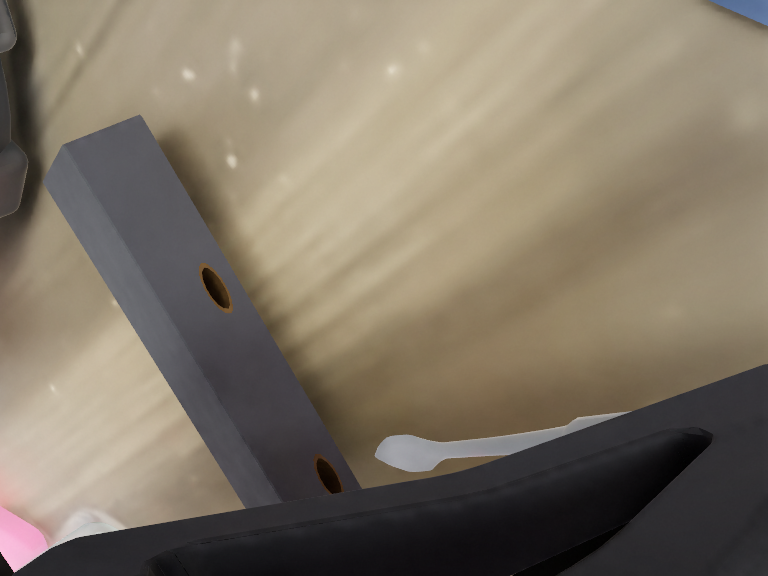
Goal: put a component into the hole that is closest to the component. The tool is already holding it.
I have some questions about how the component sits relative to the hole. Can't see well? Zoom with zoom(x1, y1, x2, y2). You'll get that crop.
zoom(200, 330, 440, 570)
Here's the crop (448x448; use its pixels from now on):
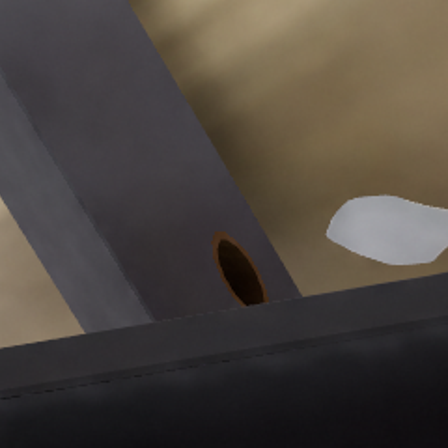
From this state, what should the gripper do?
Swing the component's back end 4 degrees down in the image, pivoting on its leading end. Move the component 4.7 mm down in the image and 3.4 mm away from the camera. Then slide it straight in.
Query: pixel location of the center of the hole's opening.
(240, 275)
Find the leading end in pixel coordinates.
(327, 235)
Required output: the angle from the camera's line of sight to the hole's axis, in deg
29 degrees
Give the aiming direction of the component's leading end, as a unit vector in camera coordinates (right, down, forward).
[-0.53, 0.24, 0.81]
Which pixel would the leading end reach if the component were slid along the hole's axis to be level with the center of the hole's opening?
(218, 230)
